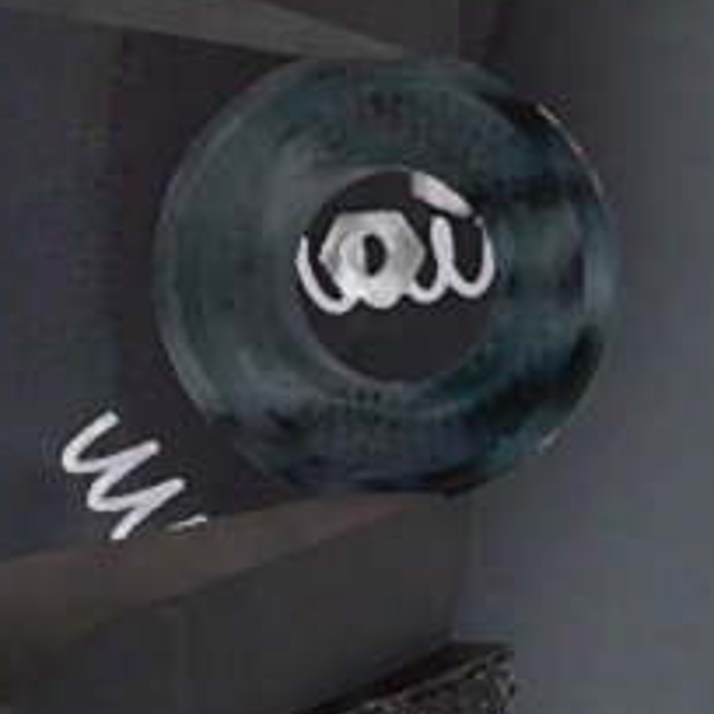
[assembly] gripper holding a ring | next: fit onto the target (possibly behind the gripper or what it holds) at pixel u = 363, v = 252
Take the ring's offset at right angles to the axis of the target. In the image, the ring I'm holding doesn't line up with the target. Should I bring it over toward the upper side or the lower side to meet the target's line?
upper
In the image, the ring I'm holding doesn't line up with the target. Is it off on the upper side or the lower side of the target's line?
lower
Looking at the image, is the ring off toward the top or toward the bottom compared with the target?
It's off toward the bottom of the image.
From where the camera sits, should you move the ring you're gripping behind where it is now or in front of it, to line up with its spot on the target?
Behind
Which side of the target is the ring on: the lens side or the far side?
the lens side
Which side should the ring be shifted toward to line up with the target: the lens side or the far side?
the far side
